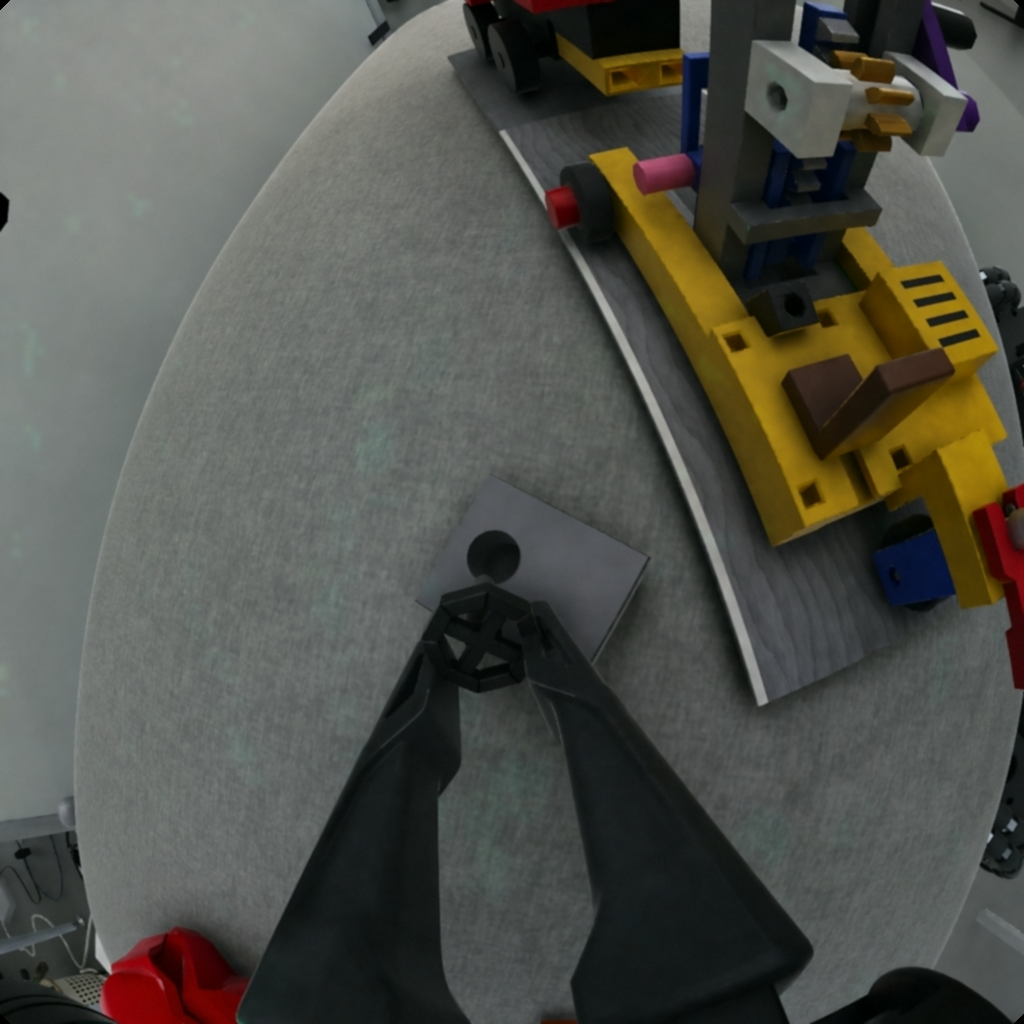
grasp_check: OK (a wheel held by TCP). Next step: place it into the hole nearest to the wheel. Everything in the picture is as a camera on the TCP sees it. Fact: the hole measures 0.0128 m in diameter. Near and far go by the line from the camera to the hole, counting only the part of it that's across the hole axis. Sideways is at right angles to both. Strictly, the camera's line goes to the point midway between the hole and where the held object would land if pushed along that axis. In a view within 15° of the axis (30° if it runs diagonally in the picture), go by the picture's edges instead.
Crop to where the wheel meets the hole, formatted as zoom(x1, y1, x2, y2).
zoom(390, 520, 580, 710)
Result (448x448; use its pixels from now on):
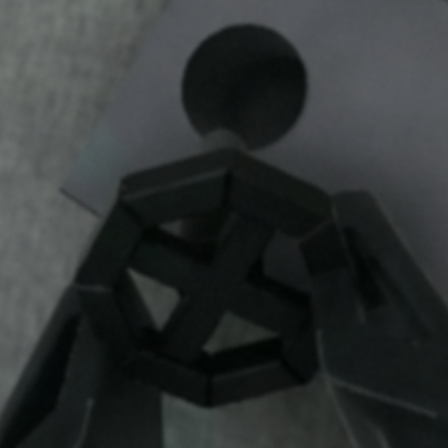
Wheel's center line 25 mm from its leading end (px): (217, 278)
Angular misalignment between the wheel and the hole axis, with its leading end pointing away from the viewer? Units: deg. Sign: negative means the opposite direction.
29
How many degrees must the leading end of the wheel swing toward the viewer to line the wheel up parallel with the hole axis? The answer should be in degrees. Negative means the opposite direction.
29
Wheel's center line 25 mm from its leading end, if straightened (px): (135, 98)
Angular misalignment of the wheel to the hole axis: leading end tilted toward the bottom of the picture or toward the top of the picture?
Up
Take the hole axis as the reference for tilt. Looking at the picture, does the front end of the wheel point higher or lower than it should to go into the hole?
higher
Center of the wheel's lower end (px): (222, 140)
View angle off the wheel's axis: 25°
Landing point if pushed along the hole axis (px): (231, 144)
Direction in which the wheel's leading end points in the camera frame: [-0.04, -0.29, 0.95]
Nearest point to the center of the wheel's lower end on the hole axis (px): (235, 81)
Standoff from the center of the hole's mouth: 3 mm
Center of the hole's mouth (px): (243, 87)
